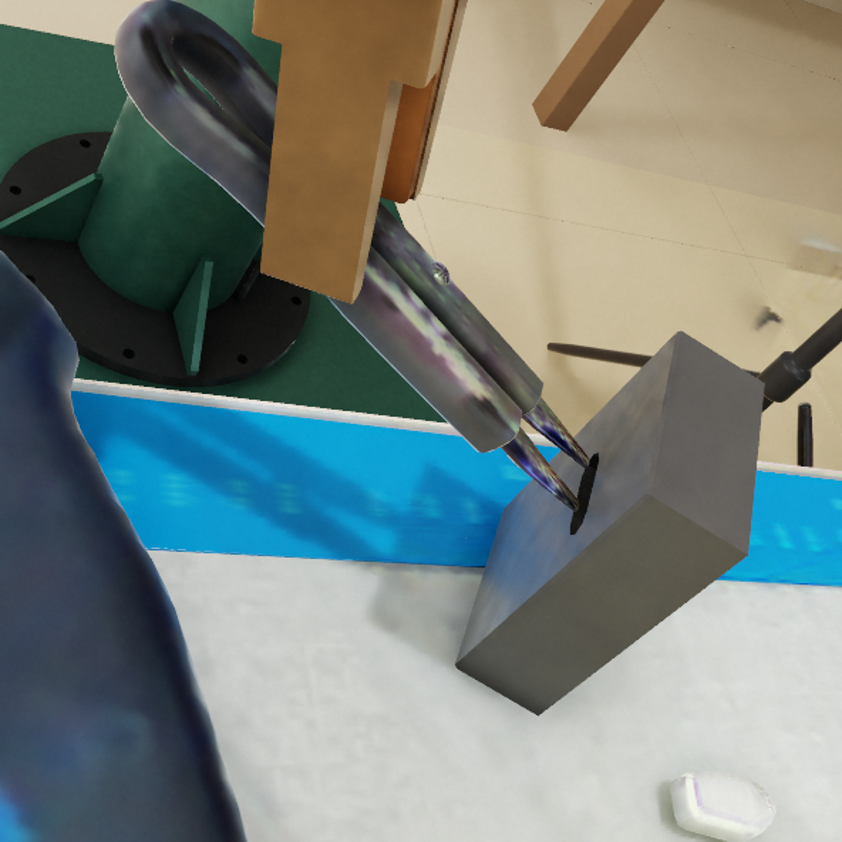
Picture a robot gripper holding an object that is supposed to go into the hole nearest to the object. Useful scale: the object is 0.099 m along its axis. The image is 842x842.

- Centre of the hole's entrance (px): [584, 493]
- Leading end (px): [582, 485]
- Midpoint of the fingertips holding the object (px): [347, 224]
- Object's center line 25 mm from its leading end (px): [483, 380]
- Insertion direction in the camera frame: [0.85, 0.52, 0.10]
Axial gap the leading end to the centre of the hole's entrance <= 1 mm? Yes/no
Yes
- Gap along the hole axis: 0.8 mm
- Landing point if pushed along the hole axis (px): [586, 488]
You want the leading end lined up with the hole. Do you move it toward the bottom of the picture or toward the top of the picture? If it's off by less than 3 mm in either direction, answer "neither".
neither
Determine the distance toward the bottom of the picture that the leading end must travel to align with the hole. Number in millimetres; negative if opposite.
+0.9
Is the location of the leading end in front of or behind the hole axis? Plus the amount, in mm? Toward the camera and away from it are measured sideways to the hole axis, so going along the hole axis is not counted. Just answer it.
0.3 mm behind
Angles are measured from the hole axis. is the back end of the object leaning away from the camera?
no
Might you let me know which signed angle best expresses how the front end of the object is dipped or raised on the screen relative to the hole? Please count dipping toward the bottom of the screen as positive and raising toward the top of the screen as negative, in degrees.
+14°
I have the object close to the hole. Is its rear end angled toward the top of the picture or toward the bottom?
Top
